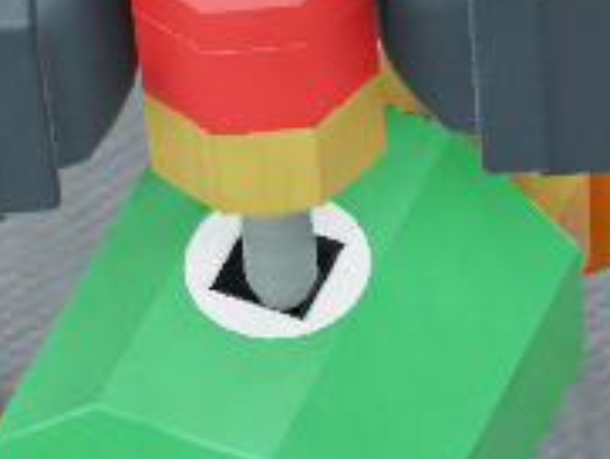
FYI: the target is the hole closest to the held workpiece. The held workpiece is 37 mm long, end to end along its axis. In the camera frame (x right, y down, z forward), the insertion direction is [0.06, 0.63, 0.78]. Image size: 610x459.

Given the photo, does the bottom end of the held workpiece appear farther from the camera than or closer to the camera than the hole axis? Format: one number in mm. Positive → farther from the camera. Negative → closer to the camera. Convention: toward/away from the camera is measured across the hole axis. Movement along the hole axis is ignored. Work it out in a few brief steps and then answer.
Bottom at (283, 292), hole at (276, 264)
Gap along the axis ≈ 0.6 mm
Pushed straight in, it lands at (284, 297)
Its miss has a component of 34.1 px closer to the camera
Scale that way ≈ 11.4 px/mm
Offset = 34.1 / 11.4 = 3.0 mm
=> -3.0

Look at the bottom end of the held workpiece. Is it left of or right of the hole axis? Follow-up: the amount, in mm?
right, 0.3 mm
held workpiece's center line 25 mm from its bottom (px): (258, 45)
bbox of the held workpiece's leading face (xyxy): [250, 267, 316, 317]
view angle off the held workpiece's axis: 42°
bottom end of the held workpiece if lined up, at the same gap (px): (276, 258)
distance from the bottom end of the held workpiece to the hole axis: 3.0 mm
